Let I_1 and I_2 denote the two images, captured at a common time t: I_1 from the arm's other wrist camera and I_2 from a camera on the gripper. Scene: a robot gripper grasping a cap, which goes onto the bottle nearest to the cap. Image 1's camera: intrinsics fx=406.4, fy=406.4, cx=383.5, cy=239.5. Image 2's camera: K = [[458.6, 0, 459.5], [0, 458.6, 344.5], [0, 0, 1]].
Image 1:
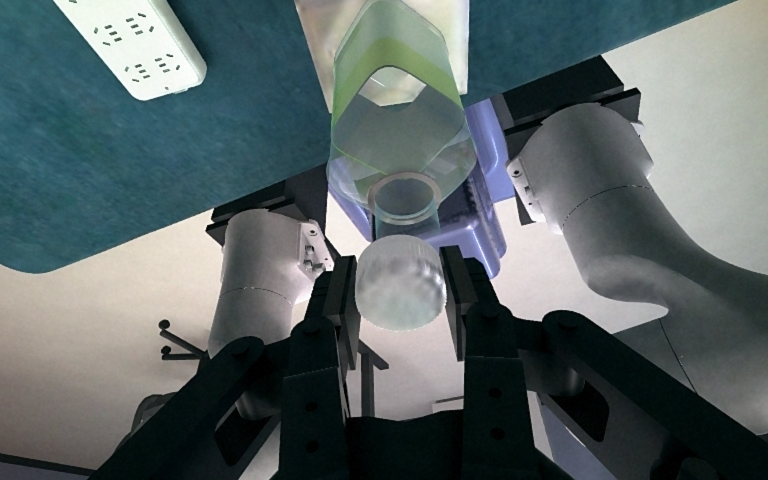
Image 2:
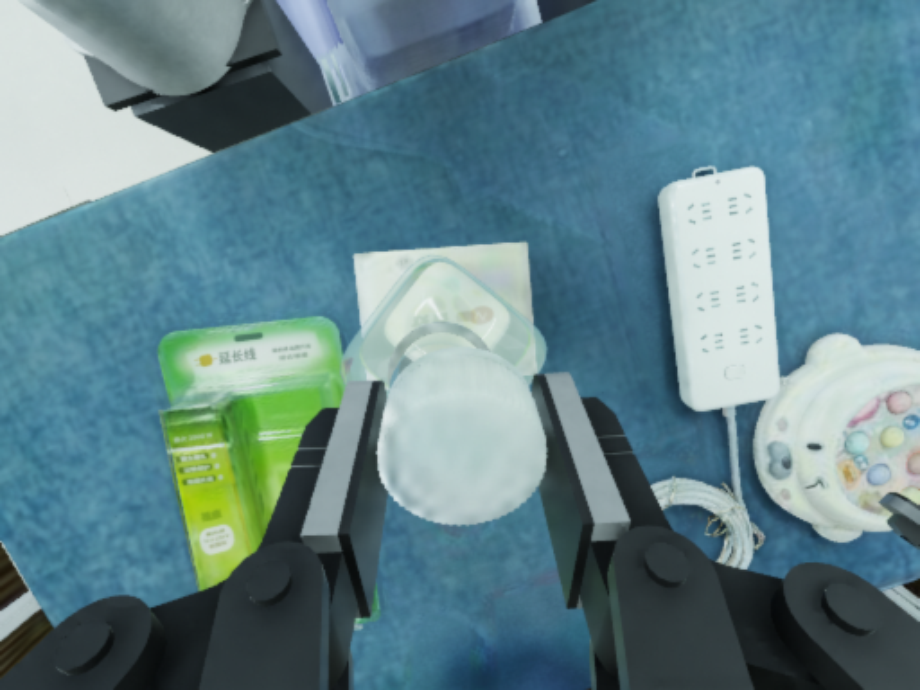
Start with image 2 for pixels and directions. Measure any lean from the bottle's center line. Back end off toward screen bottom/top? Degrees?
Toward screen bottom, 16°
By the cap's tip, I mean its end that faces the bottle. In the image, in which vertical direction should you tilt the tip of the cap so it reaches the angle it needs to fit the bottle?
Down
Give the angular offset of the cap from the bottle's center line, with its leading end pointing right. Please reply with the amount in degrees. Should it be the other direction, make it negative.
-1
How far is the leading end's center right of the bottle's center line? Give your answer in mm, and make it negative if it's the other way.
+4.7
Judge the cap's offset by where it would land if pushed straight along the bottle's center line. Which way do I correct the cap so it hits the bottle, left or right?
left
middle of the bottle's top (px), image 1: x=404, y=200
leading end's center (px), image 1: x=399, y=269
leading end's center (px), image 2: x=459, y=412
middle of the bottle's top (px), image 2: x=442, y=376
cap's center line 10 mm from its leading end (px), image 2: x=461, y=440
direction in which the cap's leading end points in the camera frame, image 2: [-0.03, -0.43, 0.90]
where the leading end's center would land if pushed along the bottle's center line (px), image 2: x=458, y=374
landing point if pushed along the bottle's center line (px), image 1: x=393, y=202
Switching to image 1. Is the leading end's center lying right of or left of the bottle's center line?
left
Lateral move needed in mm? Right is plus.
4.7 mm
